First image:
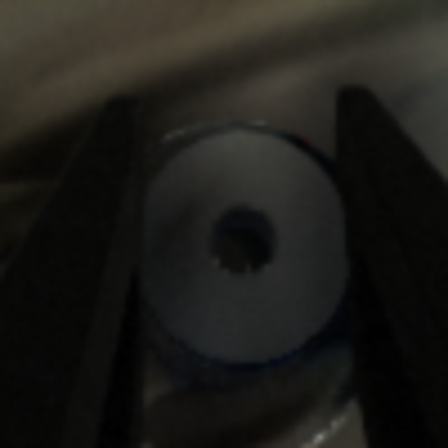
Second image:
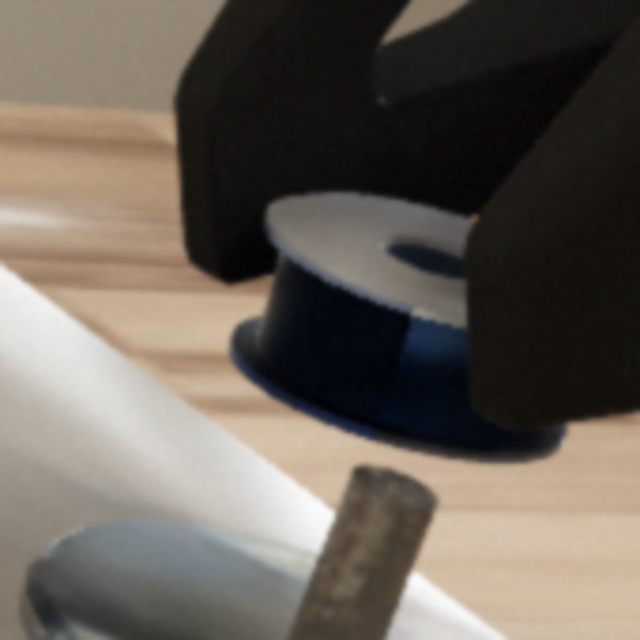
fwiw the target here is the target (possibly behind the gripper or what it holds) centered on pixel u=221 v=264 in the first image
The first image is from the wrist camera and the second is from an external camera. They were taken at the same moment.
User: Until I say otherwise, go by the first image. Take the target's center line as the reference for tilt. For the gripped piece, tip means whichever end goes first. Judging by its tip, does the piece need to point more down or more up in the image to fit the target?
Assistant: up
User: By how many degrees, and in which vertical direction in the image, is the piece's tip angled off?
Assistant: 2° down
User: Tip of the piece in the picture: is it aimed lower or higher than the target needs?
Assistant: lower
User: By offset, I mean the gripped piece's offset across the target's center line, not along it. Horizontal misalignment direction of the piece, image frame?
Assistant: right
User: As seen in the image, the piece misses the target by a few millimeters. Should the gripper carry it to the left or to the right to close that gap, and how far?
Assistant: To the left, 3 mm
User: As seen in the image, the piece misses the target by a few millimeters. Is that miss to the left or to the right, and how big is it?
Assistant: To the right, 3 mm
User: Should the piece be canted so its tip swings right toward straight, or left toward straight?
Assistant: Right
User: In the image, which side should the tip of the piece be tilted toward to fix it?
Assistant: Right
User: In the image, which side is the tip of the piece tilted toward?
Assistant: Left
